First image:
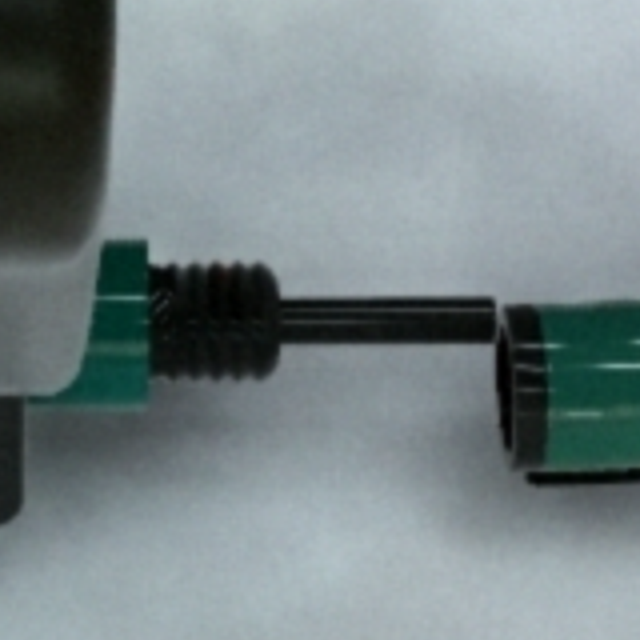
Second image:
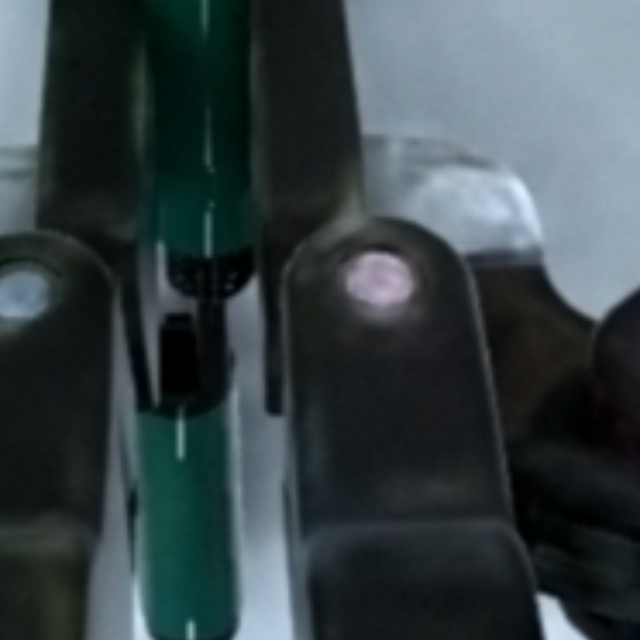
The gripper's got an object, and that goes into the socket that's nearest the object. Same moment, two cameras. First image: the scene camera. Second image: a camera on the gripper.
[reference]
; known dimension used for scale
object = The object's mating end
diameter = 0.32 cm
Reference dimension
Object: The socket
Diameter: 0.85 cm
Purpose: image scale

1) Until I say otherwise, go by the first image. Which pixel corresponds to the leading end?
[492, 320]
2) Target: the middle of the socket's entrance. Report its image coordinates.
[505, 389]
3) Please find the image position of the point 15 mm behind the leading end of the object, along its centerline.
[269, 322]
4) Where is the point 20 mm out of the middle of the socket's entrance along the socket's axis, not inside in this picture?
[206, 404]
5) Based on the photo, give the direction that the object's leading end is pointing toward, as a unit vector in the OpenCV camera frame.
[0.99, 0.00, 0.11]
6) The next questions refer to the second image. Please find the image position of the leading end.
[214, 378]
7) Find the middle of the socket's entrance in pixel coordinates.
[178, 361]
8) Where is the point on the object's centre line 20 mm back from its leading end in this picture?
[208, 234]
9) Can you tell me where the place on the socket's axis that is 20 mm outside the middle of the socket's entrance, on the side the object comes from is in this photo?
[169, 208]
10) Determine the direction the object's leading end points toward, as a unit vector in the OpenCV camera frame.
[0.10, 0.70, 0.71]
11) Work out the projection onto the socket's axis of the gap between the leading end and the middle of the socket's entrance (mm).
0.6 mm
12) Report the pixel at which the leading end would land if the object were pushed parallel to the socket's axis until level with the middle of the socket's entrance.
[214, 383]
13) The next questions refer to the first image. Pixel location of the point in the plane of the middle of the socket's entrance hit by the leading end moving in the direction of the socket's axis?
[501, 319]
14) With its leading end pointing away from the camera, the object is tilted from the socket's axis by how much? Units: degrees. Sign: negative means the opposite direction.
3
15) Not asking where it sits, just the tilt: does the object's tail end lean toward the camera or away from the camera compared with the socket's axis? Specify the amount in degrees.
Toward, 3 deg
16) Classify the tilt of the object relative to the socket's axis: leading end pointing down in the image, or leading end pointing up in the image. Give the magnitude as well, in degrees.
Down, 2 deg
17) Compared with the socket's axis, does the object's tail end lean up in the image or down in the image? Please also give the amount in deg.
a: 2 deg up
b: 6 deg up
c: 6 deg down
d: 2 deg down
a
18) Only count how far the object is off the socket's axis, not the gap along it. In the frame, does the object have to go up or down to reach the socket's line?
It has to go down in the frame.
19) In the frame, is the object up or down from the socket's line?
It's up from the line in the frame.
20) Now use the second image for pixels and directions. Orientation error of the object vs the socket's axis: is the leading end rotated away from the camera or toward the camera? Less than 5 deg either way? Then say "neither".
neither
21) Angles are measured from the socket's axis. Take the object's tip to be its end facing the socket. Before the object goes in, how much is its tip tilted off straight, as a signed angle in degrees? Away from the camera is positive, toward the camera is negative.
+4°
